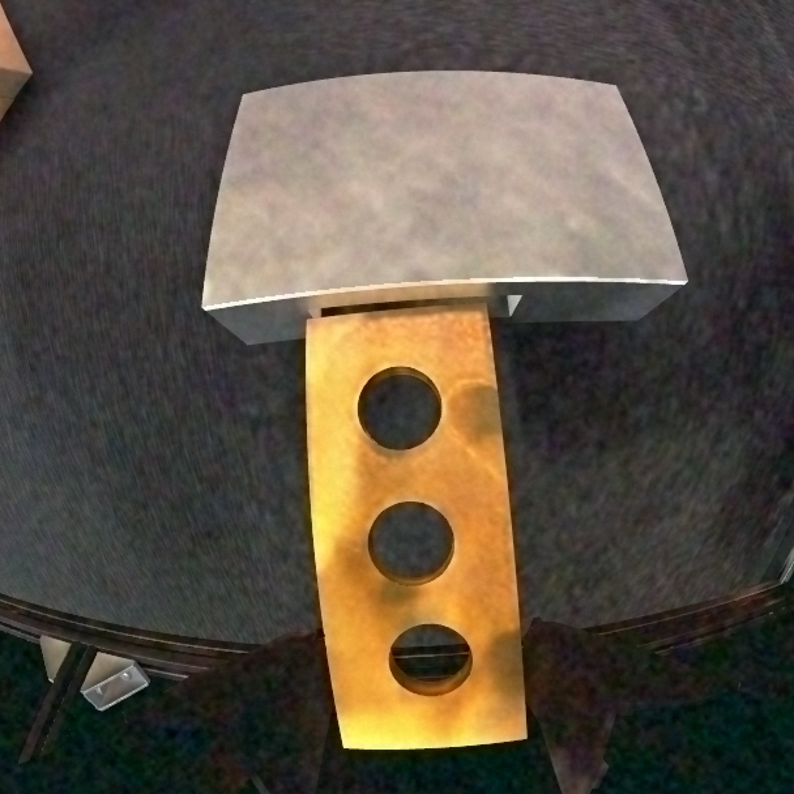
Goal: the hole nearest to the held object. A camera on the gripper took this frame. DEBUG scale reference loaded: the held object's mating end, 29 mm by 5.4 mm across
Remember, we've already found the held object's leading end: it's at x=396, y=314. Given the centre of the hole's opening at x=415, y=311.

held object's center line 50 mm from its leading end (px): x=421, y=631
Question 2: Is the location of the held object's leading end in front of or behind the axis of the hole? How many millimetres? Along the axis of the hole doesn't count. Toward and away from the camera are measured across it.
in front, 0.3 mm
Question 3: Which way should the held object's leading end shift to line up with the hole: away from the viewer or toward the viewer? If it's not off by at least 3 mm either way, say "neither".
neither
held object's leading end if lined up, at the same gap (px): x=415, y=313
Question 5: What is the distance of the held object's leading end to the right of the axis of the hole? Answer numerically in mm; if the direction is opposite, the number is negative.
-3.0
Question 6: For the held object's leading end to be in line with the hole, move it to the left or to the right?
right
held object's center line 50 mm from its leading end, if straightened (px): x=422, y=632
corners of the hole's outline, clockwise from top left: x=307, y=309, x=522, y=294, x=510, y=316, x=320, y=330
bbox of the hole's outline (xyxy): [307, 294, 522, 330]
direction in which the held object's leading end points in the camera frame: [-0.08, -0.99, 0.14]
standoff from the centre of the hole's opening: 0.3 mm
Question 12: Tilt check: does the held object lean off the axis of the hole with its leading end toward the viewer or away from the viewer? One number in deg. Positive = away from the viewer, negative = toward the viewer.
0
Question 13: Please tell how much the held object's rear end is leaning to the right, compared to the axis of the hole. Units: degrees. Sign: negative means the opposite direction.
0
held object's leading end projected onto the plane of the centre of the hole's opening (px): x=396, y=312
